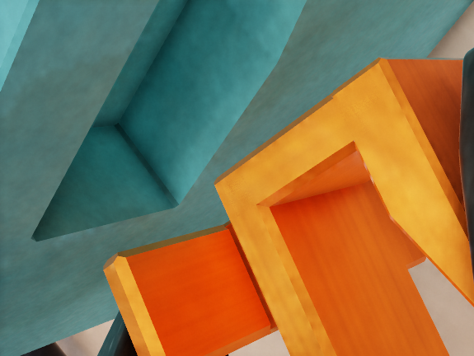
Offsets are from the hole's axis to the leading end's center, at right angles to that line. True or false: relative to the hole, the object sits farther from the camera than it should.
False
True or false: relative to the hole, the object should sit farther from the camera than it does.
True
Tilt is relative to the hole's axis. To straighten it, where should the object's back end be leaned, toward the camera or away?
It should be leaned toward the camera.
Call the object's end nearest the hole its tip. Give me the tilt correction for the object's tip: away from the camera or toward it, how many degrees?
Away from the camera, 8°
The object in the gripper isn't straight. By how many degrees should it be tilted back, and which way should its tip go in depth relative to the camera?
8°, tip away from the camera
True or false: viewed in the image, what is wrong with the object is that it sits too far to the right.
True
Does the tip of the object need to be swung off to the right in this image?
No.
